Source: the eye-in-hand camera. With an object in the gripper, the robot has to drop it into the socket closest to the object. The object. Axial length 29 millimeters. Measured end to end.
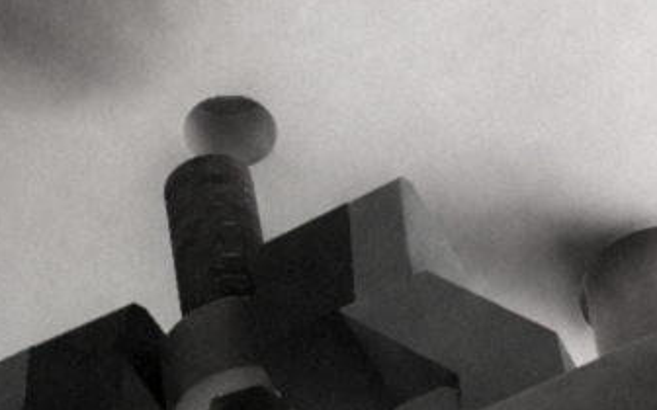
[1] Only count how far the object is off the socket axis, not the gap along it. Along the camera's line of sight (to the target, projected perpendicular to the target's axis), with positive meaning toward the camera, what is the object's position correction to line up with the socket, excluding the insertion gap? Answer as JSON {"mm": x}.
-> {"mm": -3.7}
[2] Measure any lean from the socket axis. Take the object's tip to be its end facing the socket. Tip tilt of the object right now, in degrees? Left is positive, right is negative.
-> +6°
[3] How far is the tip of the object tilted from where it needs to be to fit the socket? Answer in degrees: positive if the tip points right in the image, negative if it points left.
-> -6°
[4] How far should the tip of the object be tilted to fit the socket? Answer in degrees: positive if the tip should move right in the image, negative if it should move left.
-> +6°
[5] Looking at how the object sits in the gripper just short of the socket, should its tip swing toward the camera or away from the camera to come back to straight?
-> Its tip should swing 5° away from the camera.
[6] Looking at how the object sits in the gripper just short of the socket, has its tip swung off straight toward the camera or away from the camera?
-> Its tip has swung 5° toward the camera.
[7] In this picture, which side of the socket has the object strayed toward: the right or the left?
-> It has strayed toward the left.
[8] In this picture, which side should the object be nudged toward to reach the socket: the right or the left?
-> It should be nudged toward the right.
